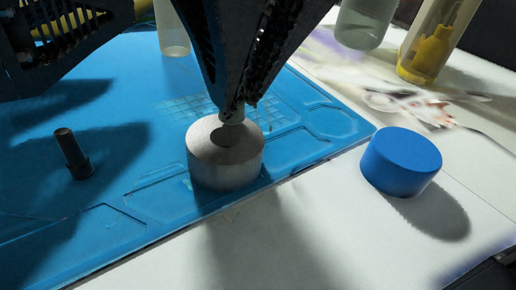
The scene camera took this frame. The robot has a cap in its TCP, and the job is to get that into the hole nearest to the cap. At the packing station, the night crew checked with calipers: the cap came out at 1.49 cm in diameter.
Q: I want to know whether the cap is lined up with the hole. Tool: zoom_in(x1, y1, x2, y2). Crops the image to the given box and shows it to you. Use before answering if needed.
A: zoom_in(170, 60, 270, 160)
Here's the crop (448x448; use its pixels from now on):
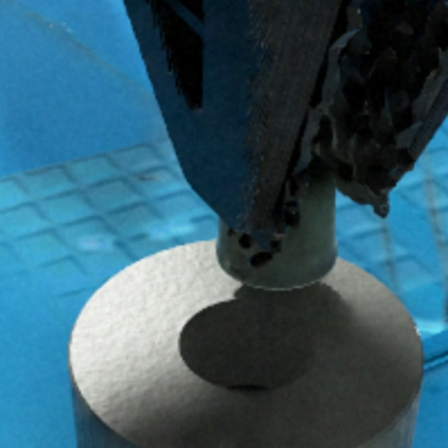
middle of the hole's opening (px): (249, 343)
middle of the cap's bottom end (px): (277, 254)
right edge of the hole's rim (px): (319, 345)
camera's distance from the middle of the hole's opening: 14.5 cm
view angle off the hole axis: 48 deg
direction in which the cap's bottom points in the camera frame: [-0.06, 0.77, 0.64]
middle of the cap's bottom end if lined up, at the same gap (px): (249, 313)
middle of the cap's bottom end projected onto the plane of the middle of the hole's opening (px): (275, 283)
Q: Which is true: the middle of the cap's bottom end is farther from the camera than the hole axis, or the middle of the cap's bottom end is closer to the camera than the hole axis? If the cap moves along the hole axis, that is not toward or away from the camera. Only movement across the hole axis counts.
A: farther
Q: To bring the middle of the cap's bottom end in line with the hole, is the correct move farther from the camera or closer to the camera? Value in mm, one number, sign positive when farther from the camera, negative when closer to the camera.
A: -11.3
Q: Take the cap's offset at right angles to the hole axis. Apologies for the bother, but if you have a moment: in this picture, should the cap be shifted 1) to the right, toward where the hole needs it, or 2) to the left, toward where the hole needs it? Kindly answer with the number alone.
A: 2
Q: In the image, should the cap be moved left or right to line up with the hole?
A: Left
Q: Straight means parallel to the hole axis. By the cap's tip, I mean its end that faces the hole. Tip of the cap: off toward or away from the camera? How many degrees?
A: Toward, 4°
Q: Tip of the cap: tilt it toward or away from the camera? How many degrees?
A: Away, 4°
